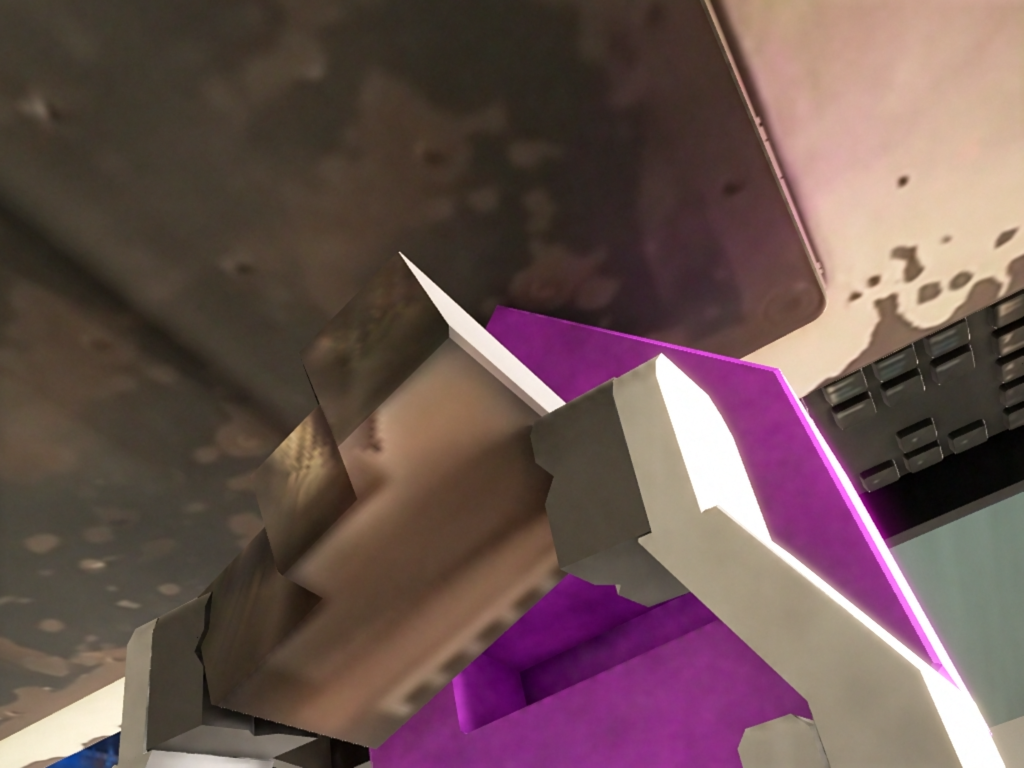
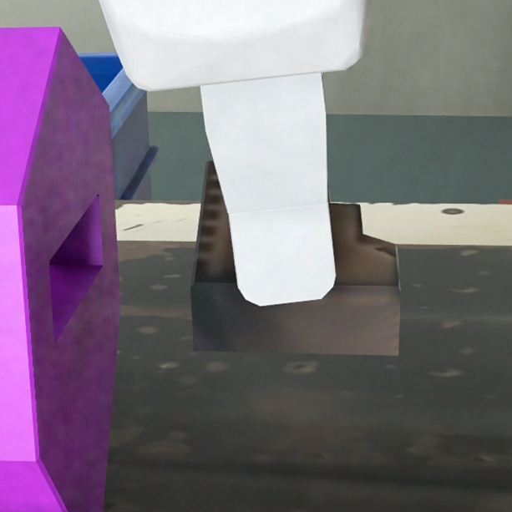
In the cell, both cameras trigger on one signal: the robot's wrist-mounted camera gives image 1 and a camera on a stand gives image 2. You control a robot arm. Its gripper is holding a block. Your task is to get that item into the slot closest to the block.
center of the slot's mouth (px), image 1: (584, 621)
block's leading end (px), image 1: (485, 586)
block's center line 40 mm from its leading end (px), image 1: (252, 463)
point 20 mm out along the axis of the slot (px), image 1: (517, 578)
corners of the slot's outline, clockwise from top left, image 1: (444, 635), (711, 503), (753, 603), (461, 736)
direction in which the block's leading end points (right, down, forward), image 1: [0.58, 0.47, 0.67]
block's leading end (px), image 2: (200, 250)
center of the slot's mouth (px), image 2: (78, 263)
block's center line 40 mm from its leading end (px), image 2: (392, 250)
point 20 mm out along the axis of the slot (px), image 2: (172, 263)
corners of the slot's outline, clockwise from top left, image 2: (98, 192), (103, 265), (54, 344), (48, 261)
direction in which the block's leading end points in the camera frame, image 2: [-1.00, 0.00, 0.08]
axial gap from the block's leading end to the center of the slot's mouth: 25.7 mm
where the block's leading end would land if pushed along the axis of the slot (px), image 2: (79, 249)
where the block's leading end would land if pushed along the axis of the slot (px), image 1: (577, 640)

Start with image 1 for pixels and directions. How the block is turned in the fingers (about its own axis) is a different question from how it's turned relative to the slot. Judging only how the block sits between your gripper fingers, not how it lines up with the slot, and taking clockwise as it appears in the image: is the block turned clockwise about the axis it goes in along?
No

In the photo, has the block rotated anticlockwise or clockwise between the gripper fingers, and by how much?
It has rotated 21° anticlockwise between the fingers.

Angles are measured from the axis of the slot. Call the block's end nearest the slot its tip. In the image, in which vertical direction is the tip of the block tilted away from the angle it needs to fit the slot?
Up

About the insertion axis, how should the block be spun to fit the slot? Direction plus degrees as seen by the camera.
CW 16°

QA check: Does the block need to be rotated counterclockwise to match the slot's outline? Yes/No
No

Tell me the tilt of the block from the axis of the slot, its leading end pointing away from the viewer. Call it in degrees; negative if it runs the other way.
-3

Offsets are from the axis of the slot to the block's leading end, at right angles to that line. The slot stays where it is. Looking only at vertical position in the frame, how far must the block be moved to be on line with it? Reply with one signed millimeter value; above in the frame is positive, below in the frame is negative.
+3.1 mm

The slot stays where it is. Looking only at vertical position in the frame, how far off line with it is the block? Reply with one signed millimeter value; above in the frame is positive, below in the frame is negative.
-3.1 mm
